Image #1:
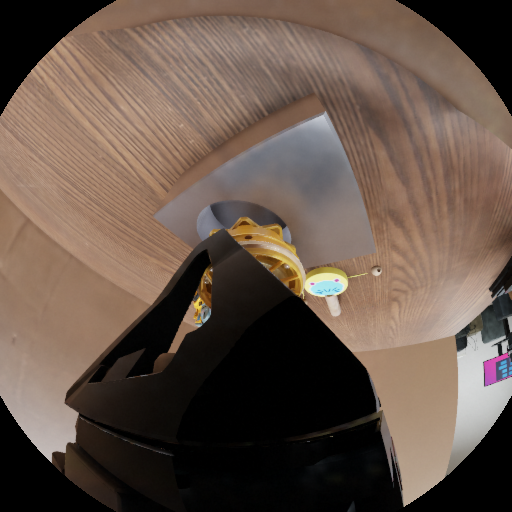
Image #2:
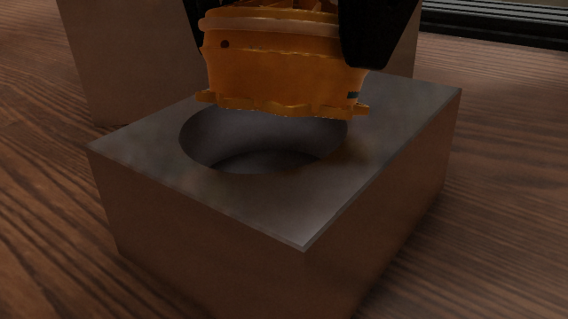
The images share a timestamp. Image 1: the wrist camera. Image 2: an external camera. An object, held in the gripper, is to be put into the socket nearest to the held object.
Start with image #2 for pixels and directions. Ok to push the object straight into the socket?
Not yet. Tilt the object's tail end 8° to the left and 17° nearer to the camera, pivoting on its leading end. Move the object 6 mm to the left and 4 mm further from the camera. Then guide it straight in.
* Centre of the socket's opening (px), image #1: (242, 237)
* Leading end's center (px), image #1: (248, 257)
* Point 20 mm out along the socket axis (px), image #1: (234, 268)
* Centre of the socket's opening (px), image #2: (263, 127)
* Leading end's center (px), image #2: (282, 106)
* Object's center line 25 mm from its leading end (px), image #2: (289, 19)
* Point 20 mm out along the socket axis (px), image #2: (258, 66)
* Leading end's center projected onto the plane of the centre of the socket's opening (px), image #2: (283, 132)
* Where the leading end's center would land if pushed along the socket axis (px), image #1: (251, 244)
